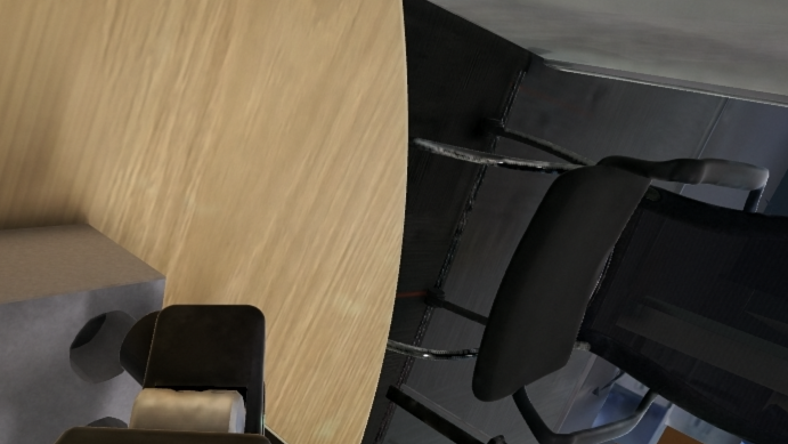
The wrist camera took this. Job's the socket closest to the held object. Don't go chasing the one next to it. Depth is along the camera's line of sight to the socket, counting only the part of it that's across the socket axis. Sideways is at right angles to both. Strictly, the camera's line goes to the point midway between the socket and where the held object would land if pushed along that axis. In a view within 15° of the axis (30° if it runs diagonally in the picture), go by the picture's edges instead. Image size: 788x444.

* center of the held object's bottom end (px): (146, 341)
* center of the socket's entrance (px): (106, 347)
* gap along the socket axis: 9.5 mm
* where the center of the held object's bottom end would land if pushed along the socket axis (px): (125, 322)
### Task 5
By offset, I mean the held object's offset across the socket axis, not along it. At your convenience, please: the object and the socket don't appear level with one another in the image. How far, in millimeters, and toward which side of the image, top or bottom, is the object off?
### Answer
Toward the top, 7.2 mm
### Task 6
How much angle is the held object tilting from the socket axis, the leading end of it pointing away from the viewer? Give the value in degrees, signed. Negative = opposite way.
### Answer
-11
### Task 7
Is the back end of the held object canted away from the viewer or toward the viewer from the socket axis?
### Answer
away
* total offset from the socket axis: 7.2 mm
